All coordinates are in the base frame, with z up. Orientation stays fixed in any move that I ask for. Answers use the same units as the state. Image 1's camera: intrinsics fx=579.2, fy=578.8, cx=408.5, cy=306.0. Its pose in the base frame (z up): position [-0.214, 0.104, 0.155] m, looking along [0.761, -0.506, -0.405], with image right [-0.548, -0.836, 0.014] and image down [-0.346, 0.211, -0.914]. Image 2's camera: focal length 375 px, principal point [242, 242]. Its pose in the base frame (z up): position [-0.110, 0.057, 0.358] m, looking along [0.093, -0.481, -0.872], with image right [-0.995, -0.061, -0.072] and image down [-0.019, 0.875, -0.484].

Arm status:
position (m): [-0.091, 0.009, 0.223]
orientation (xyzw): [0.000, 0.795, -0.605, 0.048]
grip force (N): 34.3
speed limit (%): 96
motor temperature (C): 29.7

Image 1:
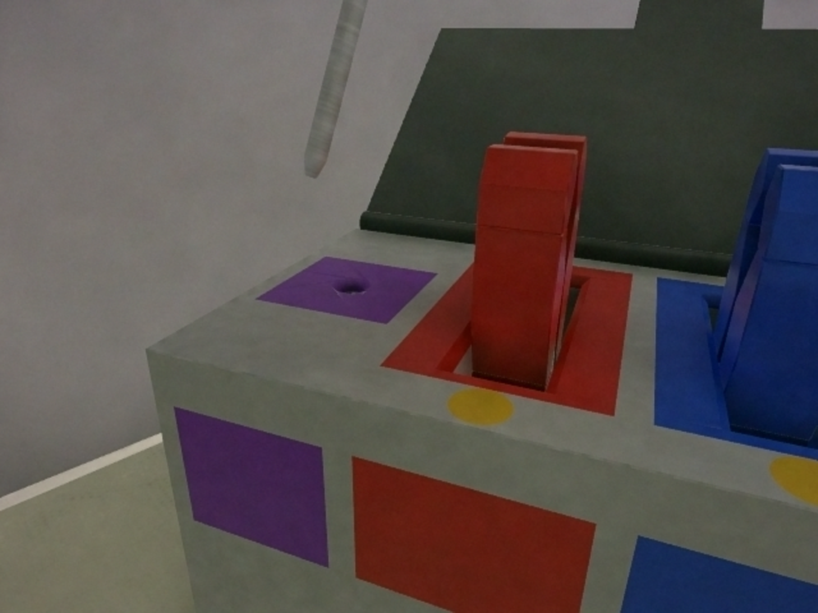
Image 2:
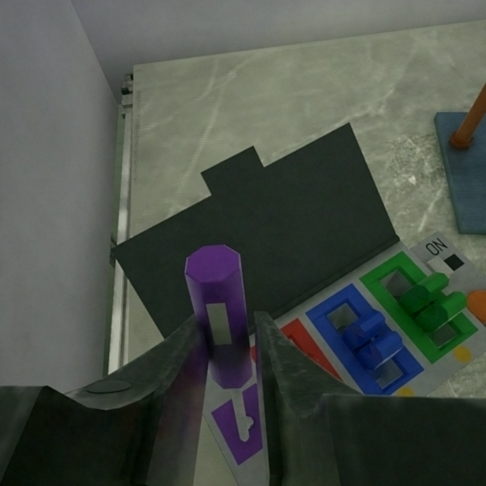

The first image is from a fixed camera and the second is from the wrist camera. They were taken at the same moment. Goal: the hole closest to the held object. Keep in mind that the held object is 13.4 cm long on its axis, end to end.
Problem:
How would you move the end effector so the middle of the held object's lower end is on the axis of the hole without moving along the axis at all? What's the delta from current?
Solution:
[0.001, -0.010, 0.000]
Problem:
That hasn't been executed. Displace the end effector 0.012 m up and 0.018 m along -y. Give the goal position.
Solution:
[-0.091, -0.009, 0.235]
